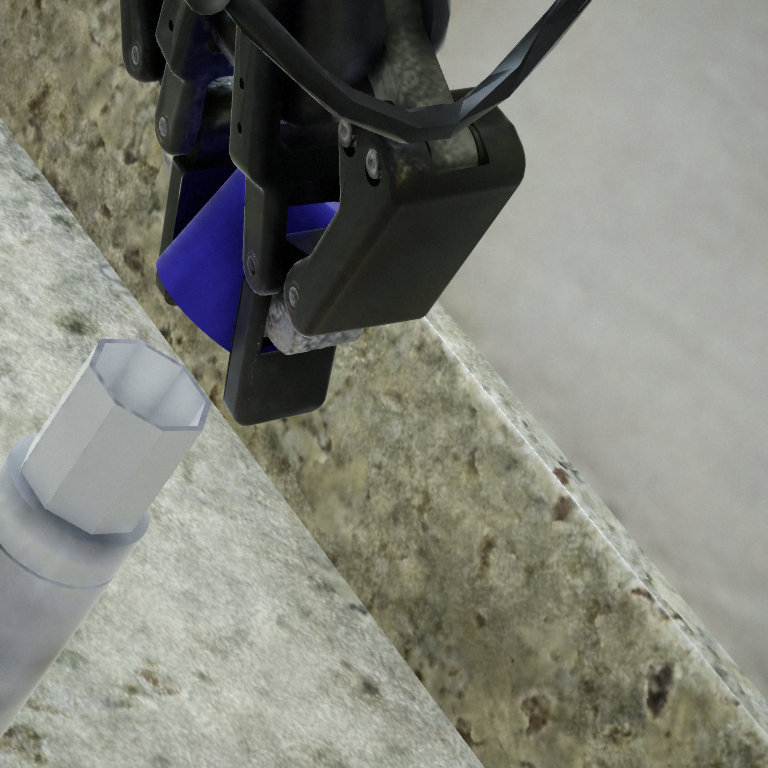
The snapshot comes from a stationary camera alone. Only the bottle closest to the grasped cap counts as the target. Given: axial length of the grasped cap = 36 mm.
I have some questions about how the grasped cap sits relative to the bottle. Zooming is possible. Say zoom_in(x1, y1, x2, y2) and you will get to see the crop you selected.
zoom_in(60, 130, 410, 480)
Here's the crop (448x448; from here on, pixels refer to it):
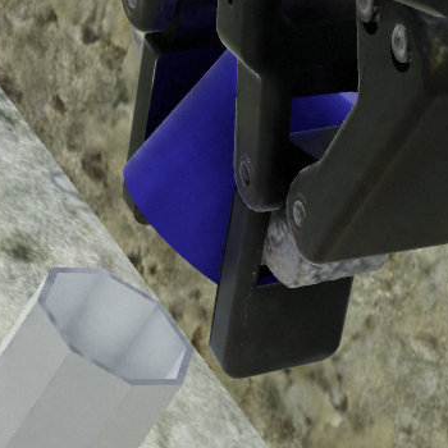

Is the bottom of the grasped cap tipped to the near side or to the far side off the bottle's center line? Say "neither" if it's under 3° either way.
near side

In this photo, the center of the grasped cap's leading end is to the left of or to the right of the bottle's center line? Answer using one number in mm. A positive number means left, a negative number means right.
-4.1

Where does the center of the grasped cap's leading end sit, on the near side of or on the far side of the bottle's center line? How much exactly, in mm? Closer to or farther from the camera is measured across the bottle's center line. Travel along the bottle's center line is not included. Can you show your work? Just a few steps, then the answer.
Bottom at (207, 233), bottle at (117, 325)
Gap along the axis ≈ 21.4 mm
Pushed straight on, it lands at (146, 324)
Its miss has a component of 17.3 px to the far side
Scale that way ≈ 3.01 px/mm
Offset = 17.3 / 3.01 = 5.7 mm
Final answer: far side, 5.7 mm

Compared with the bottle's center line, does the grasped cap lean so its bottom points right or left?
left

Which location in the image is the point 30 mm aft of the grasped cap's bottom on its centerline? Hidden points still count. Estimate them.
(321, 104)

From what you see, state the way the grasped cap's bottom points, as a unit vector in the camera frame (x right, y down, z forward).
[-0.65, 0.70, 0.29]

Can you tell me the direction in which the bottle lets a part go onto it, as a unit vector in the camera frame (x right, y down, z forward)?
[-0.52, 0.71, 0.47]

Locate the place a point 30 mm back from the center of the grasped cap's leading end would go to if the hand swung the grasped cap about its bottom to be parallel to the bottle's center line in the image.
(297, 100)
